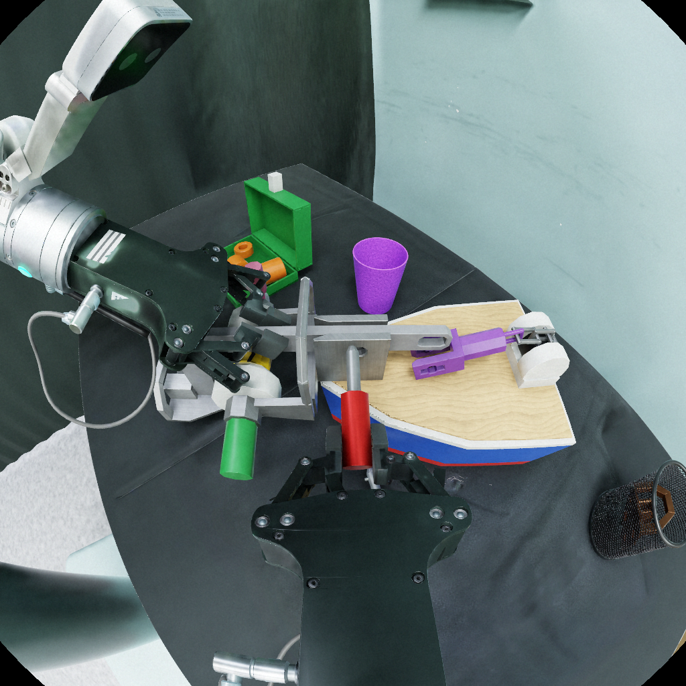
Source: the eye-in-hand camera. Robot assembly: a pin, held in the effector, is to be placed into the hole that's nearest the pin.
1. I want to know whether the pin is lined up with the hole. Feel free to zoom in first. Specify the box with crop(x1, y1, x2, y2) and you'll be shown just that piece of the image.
crop(290, 290, 390, 390)
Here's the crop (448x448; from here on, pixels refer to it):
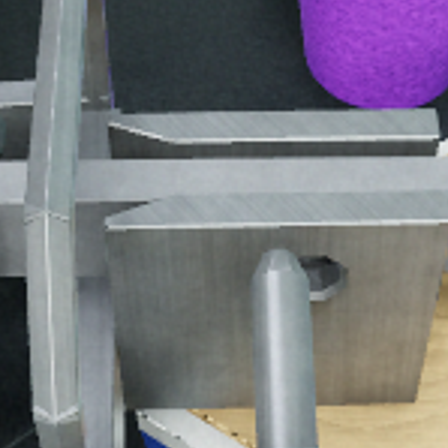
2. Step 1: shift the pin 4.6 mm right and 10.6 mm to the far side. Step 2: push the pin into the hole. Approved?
No. Tilt the pin's tail end 6 degrees to the near side, pivoting on its leading end. Then make that move, and slide it straight in.
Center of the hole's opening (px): (310, 278)
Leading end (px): (278, 254)
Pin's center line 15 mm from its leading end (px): (282, 349)
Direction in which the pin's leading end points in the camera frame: [-0.03, -0.85, 0.52]
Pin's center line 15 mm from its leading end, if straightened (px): (282, 343)
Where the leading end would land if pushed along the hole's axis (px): (277, 237)
